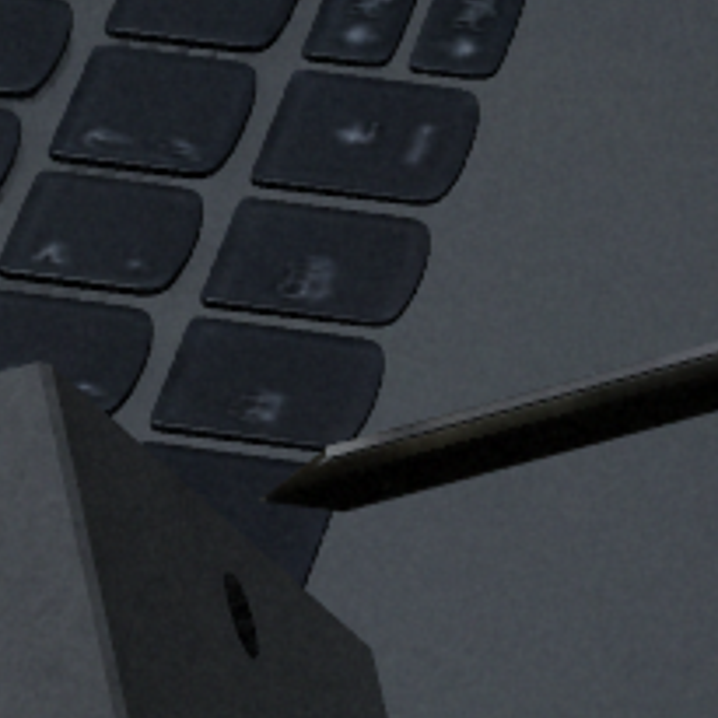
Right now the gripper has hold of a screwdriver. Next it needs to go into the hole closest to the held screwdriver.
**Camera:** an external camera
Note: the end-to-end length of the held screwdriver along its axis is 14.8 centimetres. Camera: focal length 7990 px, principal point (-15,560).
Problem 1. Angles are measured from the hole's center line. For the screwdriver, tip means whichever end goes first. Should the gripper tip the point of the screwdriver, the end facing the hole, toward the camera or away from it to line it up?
Away from it

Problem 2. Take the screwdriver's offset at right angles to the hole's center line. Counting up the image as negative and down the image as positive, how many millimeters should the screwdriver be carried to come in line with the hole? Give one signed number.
+6 mm

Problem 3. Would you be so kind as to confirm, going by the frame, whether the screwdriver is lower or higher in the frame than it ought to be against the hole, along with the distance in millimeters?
Higher, 6 mm

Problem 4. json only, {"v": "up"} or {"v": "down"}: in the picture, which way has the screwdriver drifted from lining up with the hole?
{"v": "up"}

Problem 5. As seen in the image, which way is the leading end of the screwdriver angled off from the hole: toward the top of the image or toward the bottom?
top

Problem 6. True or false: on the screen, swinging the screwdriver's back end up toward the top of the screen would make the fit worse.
False

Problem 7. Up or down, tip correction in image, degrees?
Down 2°

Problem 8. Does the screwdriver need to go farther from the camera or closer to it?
Farther from the camera, by 5 mm.

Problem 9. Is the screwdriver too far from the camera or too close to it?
Too close to the camera, by 5 mm.
